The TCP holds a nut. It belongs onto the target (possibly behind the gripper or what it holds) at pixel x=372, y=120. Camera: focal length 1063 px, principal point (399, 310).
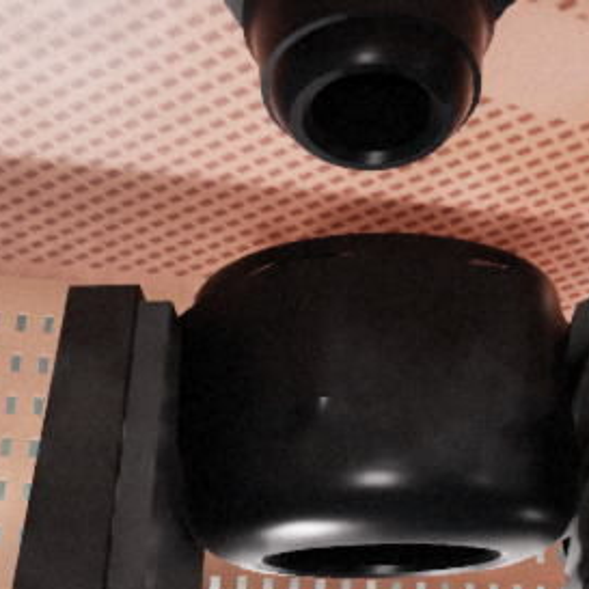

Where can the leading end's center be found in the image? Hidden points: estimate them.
(377, 306)
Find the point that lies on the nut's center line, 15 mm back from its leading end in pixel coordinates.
(380, 446)
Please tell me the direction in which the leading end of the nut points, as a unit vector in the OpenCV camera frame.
[-0.03, -0.94, 0.35]
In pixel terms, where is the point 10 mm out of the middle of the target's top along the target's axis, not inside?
(374, 187)
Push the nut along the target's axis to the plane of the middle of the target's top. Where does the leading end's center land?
(370, 101)
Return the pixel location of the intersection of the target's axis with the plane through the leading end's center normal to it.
(379, 322)
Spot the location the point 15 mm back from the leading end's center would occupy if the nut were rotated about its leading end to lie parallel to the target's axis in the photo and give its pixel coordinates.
(381, 438)
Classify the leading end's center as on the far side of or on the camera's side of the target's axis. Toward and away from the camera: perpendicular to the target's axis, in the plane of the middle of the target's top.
camera's side
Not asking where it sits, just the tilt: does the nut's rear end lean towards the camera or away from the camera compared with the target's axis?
away
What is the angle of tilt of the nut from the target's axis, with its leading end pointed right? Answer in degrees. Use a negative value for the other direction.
1
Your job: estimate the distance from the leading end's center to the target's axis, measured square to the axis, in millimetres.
3.5
